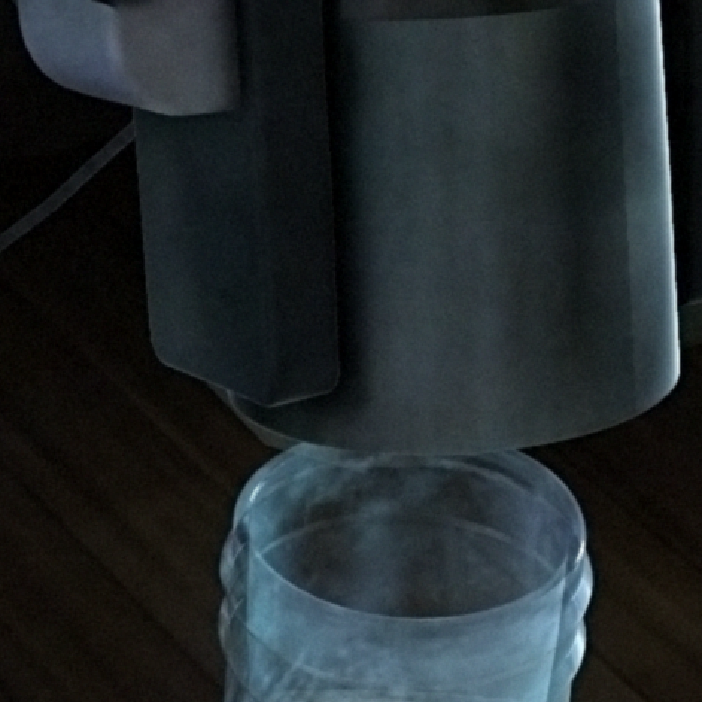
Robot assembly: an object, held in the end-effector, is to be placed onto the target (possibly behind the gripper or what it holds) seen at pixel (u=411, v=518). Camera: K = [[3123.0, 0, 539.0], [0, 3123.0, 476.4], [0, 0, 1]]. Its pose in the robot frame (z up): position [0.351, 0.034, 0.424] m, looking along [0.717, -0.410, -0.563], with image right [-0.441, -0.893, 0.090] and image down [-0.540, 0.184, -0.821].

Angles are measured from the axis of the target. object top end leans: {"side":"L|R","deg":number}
{"side":"L","deg":7}
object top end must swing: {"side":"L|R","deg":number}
{"side":"R","deg":7}
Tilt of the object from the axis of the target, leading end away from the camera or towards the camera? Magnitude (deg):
Towards, 14 degrees
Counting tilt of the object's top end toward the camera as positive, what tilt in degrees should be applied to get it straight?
14°
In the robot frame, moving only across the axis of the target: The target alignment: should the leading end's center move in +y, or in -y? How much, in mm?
+y, 3 mm
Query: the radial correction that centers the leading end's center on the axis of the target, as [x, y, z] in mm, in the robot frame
[0.6, 3.0, 0.0]
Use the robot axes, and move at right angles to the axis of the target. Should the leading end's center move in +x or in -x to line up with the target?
+x
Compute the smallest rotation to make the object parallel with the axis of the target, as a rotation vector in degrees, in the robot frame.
[0, -16, 0]
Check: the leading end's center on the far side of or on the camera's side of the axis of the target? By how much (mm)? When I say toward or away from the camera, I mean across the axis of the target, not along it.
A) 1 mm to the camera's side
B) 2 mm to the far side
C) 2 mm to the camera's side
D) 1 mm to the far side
D
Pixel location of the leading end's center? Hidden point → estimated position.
(454, 383)
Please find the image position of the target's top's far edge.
(420, 420)
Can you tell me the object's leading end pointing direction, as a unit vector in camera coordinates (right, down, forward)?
[0.04, 0.94, 0.34]
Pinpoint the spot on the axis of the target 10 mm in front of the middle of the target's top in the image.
(418, 433)
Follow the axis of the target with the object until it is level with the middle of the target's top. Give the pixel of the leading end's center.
(442, 515)
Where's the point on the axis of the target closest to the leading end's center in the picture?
(422, 385)
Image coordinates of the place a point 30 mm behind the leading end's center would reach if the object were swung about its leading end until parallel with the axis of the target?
(479, 103)
